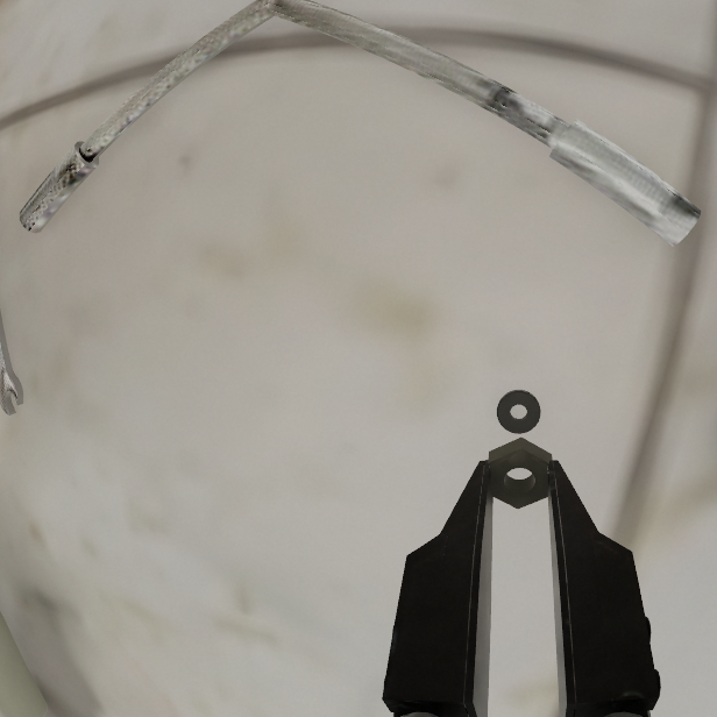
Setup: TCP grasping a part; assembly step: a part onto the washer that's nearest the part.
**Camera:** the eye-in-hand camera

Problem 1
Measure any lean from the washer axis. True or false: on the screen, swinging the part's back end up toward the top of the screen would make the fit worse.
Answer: False
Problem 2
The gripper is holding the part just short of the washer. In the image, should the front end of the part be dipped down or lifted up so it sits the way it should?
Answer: down
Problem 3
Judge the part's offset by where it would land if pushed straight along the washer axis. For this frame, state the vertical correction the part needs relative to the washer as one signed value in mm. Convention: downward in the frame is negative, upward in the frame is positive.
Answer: +5 mm
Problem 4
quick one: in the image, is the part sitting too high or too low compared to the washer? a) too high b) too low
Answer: b
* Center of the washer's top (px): (518, 412)
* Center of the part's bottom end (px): (519, 466)
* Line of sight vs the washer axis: 12°
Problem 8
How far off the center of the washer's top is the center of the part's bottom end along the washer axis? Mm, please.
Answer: Can't tell exactly from nearly end-on: probably 33 to 49 mm. A look from the side would settle it.
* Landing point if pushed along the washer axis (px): (518, 427)
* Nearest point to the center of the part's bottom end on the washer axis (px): (519, 446)
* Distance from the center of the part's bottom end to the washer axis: 5 mm
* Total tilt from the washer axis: 14°
